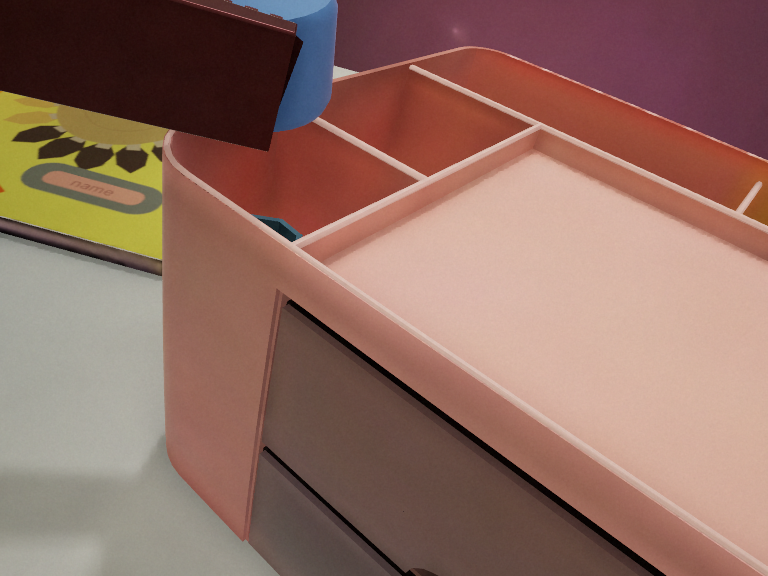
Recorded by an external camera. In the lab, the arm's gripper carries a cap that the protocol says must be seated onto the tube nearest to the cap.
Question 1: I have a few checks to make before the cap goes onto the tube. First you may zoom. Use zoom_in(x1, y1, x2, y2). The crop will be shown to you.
zoom_in(60, 0, 520, 460)
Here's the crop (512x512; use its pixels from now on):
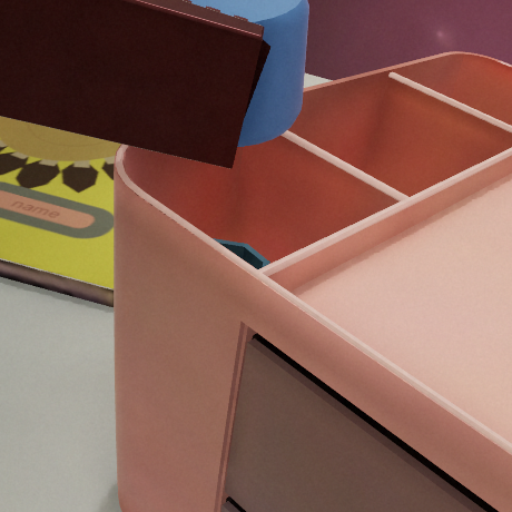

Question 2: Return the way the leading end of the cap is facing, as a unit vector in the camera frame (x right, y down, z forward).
[-0.07, 0.69, 0.72]

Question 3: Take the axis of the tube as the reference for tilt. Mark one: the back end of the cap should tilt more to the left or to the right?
right

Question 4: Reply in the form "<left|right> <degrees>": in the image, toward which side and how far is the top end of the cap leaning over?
left 7.5

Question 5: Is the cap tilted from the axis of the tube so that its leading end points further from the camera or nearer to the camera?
Further

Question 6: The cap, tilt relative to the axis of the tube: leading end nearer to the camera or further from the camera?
Further

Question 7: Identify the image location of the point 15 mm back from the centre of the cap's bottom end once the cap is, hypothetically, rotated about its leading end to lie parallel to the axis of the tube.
(236, 24)

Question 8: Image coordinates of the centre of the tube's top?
(221, 265)

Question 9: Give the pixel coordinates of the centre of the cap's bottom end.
(230, 111)

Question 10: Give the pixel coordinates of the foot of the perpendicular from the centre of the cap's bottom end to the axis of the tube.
(232, 112)

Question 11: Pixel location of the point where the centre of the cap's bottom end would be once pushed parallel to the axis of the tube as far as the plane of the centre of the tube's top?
(219, 263)

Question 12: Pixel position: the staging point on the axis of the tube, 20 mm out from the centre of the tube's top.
(228, 179)

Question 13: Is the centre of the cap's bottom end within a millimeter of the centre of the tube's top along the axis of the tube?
No
